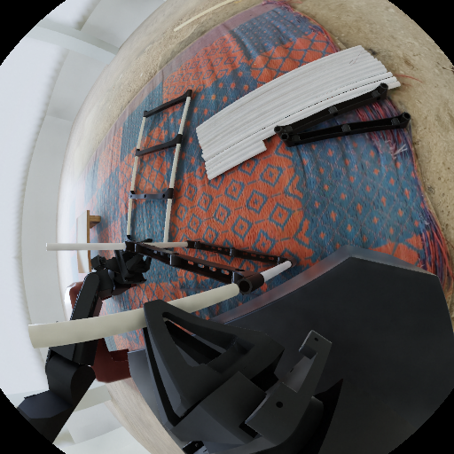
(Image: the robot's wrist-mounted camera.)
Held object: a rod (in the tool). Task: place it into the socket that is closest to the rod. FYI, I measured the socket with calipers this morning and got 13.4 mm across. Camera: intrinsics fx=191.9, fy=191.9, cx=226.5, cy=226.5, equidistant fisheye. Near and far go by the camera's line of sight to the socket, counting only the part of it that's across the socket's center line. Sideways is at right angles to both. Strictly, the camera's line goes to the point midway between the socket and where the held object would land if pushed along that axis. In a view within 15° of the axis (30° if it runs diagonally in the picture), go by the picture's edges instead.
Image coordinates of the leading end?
(233,289)

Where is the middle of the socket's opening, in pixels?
(244,286)

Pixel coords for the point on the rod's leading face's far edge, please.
(229,291)

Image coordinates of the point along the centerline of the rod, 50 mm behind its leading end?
(197,302)

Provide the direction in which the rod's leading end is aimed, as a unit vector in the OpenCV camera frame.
[0.63, 0.03, 0.78]

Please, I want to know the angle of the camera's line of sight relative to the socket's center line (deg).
32 degrees

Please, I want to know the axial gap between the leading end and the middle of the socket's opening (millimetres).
22.0 mm

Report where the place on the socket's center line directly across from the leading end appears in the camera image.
(233,291)

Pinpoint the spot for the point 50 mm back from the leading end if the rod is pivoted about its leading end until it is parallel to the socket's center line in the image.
(201,302)

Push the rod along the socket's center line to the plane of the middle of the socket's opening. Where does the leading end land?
(244,284)

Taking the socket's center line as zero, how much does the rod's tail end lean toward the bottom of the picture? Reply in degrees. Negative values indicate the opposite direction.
-2

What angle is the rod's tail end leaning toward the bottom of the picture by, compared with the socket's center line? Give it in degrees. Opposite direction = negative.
-2

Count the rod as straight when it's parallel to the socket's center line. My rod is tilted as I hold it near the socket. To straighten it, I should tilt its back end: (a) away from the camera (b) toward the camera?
b
